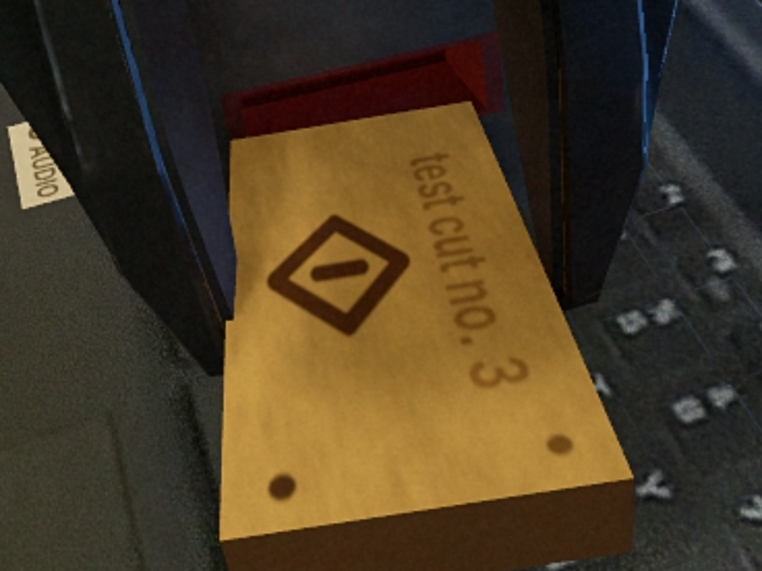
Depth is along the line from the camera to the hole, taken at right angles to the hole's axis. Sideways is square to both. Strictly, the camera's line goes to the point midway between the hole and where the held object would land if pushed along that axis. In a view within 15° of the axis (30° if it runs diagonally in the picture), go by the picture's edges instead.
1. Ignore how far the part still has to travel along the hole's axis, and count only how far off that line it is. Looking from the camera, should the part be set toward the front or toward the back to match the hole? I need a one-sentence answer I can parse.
It should be set toward the front.
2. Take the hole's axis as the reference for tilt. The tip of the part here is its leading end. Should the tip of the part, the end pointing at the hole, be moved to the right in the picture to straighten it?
No
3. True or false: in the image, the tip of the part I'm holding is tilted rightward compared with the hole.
True
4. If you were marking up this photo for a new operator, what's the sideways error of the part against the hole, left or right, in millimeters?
Left, 4 mm
